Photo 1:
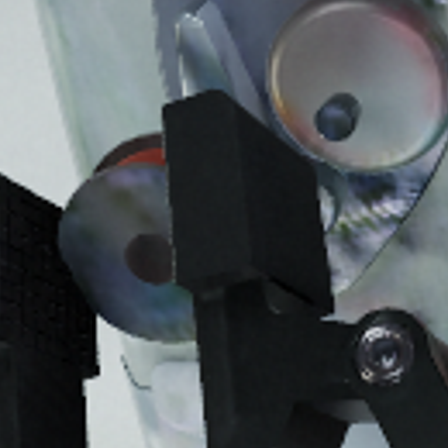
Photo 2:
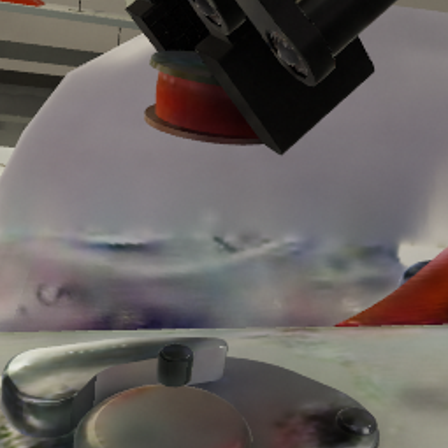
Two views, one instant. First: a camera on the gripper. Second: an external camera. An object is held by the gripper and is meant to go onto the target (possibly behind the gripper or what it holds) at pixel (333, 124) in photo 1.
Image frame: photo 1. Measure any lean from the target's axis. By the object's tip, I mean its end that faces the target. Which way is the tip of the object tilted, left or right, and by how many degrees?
Left, 4 degrees
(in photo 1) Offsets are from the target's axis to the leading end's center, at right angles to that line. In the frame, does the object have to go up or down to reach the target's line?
It has to go down in the frame.
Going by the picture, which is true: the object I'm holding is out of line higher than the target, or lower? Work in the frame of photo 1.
higher
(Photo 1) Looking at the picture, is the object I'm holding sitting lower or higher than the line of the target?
higher
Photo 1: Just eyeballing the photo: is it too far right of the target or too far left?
It's too far left.
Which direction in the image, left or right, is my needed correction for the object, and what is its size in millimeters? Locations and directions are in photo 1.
Right, 8 mm
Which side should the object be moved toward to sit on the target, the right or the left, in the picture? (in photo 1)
right
